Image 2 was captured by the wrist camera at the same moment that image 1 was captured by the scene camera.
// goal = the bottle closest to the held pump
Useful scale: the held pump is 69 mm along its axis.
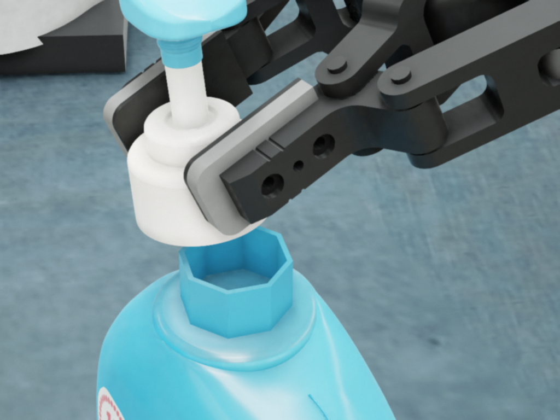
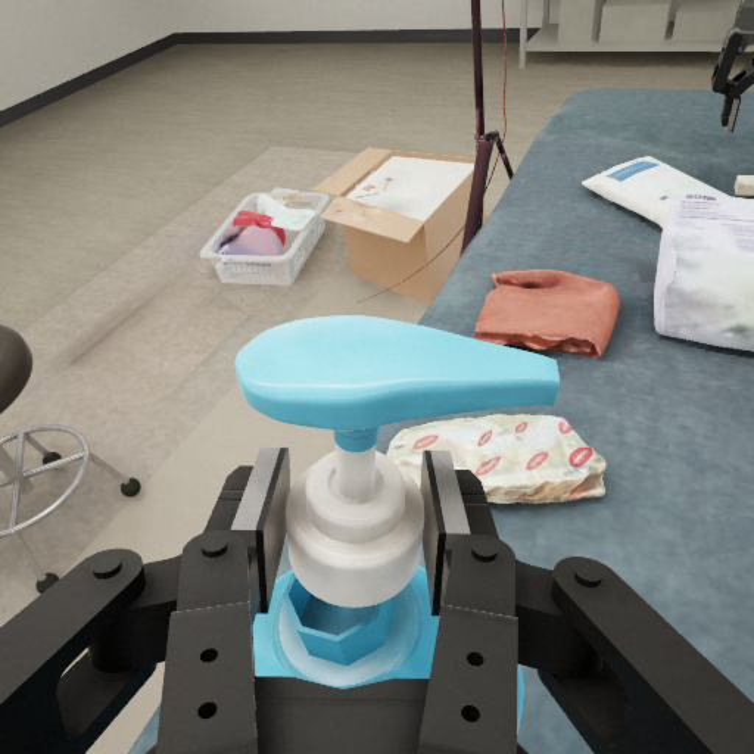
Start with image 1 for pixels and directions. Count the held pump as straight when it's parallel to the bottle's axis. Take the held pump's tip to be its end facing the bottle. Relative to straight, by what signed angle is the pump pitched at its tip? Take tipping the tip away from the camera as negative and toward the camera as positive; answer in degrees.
+7°

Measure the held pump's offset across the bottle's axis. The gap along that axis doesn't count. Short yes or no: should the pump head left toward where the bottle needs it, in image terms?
No

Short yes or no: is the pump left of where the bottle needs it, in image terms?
Yes

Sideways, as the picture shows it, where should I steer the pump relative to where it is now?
Further right

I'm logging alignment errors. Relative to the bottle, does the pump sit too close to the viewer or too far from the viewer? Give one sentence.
It sits too far from the viewer.

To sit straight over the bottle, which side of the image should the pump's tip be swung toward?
Left

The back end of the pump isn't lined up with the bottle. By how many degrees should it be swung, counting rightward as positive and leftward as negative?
+5°
